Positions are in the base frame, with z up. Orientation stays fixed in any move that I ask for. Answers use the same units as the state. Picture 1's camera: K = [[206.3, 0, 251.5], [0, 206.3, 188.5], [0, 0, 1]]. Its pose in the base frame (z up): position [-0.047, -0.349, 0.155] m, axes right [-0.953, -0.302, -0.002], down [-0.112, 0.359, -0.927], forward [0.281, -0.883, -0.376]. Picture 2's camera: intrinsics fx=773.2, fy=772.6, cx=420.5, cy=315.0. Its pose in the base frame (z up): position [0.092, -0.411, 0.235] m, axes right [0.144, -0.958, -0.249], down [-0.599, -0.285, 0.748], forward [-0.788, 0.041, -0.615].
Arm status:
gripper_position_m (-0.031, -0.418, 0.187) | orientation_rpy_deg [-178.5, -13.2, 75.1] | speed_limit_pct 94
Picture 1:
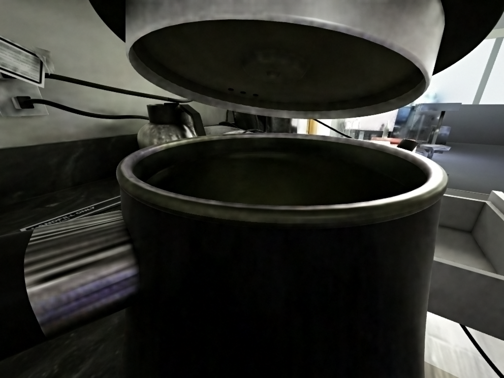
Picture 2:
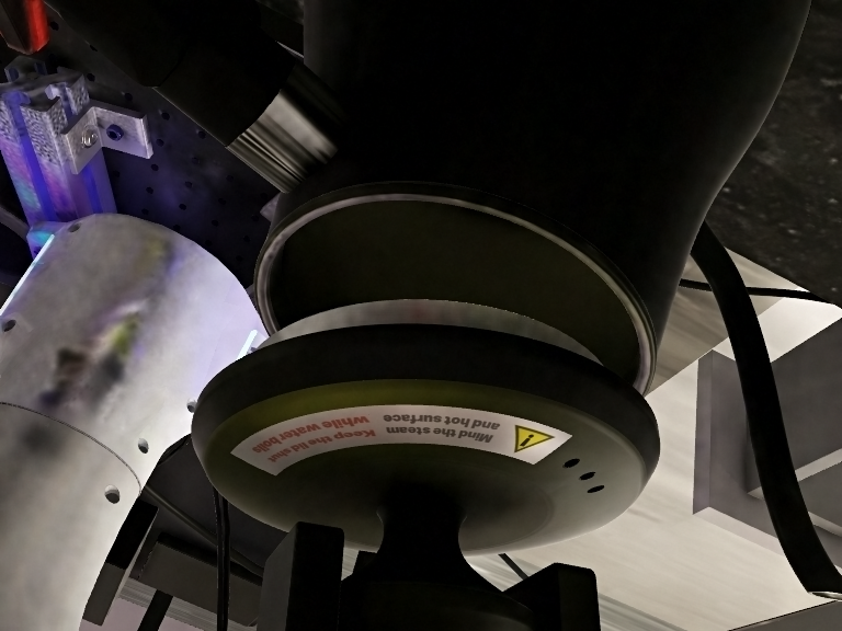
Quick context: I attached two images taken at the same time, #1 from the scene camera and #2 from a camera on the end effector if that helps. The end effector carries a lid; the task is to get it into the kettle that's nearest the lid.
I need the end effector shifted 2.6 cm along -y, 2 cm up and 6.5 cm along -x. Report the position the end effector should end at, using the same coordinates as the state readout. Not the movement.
(-0.096, -0.444, 0.207)

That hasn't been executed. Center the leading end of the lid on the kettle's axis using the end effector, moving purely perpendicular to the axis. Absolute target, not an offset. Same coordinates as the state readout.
(-0.032, -0.418, 0.187)

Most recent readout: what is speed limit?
94%
